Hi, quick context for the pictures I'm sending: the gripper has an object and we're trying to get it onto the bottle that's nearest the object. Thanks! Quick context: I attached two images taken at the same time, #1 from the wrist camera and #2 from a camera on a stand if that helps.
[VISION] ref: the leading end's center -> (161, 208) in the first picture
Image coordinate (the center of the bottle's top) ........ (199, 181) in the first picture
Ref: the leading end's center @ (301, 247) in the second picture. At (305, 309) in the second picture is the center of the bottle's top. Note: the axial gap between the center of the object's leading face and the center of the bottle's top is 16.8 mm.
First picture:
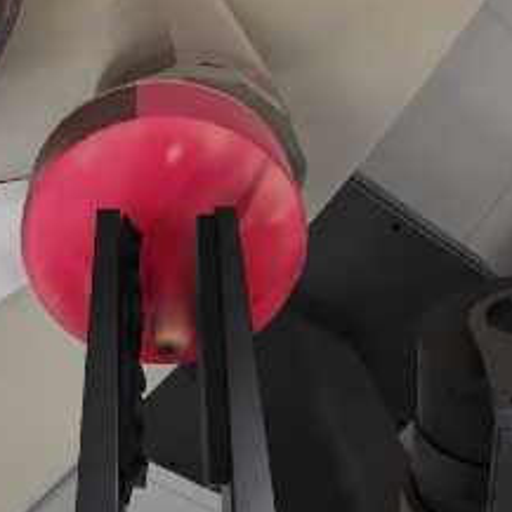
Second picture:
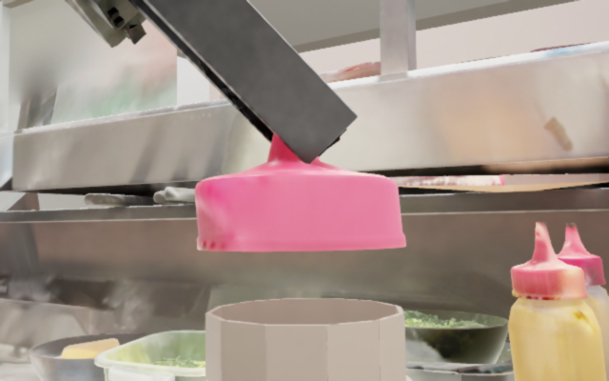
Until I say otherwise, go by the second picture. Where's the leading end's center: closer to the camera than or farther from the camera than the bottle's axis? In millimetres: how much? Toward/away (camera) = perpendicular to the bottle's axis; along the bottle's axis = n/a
farther, 9.9 mm
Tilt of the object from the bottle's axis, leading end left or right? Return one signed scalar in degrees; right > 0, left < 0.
0
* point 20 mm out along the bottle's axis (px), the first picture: (206, 212)
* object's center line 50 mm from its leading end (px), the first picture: (169, 321)
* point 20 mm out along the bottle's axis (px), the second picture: (305, 237)
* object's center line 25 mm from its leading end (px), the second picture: (300, 163)
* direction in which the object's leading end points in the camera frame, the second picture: [0.02, 1.00, -0.06]
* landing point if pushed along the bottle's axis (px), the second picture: (302, 304)
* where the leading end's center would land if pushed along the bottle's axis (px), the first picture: (159, 183)
